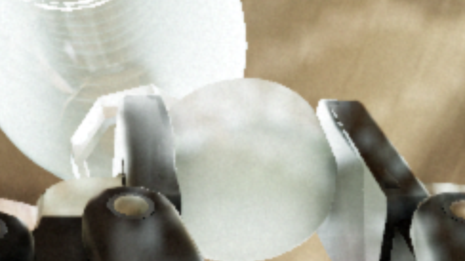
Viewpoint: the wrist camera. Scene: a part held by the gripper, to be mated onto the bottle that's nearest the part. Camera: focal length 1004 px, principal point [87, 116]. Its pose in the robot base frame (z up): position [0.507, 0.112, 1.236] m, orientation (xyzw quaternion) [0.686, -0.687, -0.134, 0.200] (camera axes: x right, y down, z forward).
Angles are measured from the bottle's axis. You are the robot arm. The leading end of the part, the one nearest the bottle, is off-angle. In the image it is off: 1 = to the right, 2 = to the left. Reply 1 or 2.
1
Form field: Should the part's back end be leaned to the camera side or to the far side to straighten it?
The back end should be leaned 3° to the camera side.
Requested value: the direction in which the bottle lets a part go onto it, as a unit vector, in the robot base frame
[0.00, 0.00, -1.00]
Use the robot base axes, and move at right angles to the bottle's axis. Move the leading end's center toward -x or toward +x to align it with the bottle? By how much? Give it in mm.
6 mm -x
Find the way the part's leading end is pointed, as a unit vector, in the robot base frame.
[0.08, -0.06, -0.99]
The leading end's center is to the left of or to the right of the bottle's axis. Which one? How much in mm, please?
15 mm right
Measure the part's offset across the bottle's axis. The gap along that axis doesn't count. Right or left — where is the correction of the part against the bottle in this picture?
Left
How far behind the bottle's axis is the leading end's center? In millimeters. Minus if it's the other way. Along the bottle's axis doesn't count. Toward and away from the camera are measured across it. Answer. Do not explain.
0
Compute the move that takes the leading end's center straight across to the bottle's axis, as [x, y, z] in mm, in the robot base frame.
[-6.0, 14.1, 0.0]
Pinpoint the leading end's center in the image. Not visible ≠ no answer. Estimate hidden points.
[235, 153]
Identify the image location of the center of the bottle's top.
[145, 168]
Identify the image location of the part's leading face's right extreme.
[322, 127]
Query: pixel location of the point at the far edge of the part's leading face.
[258, 219]
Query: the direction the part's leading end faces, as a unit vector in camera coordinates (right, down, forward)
[-0.03, -0.53, 0.85]
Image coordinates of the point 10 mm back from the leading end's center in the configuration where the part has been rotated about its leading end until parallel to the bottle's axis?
[249, 184]
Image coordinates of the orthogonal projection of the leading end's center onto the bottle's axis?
[150, 186]
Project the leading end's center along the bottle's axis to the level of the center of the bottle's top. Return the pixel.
[228, 136]
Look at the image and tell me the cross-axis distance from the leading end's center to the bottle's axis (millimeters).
15
